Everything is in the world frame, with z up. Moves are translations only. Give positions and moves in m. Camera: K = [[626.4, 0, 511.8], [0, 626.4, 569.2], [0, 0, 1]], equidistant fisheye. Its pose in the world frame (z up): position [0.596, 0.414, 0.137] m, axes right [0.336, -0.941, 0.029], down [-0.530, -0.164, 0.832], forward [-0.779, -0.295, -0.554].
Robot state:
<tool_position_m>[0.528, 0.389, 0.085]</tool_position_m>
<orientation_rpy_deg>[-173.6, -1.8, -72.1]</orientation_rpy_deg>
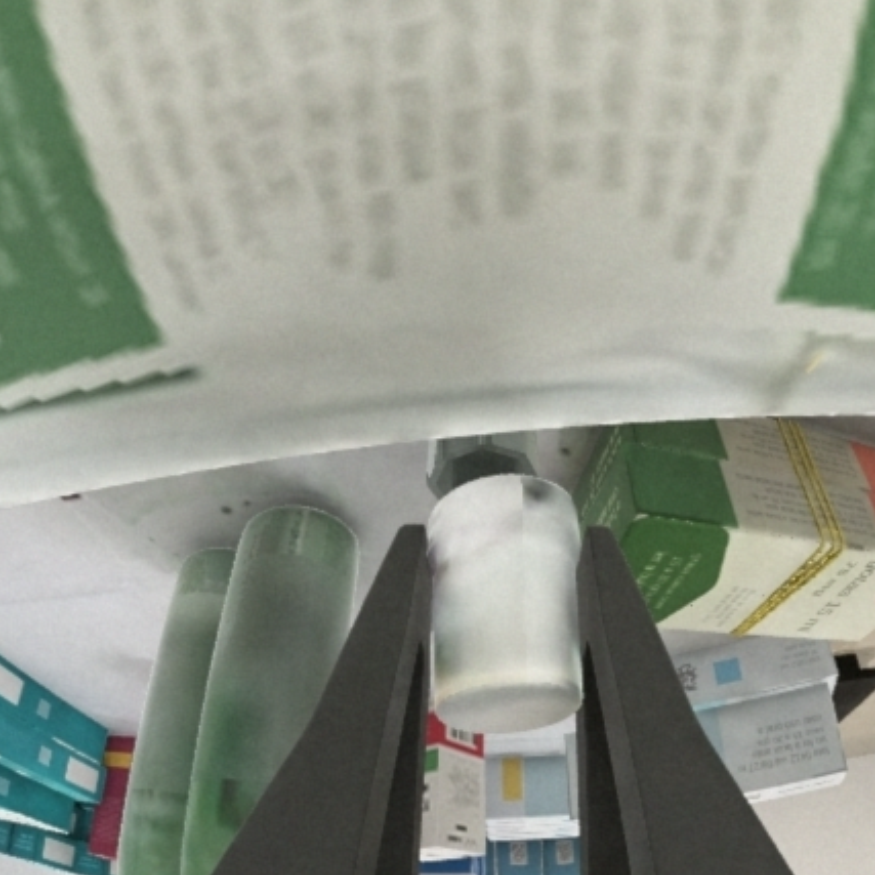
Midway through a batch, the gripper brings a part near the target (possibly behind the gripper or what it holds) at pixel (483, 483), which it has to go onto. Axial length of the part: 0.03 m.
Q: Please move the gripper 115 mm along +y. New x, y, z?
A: [0.528, 0.504, 0.085]
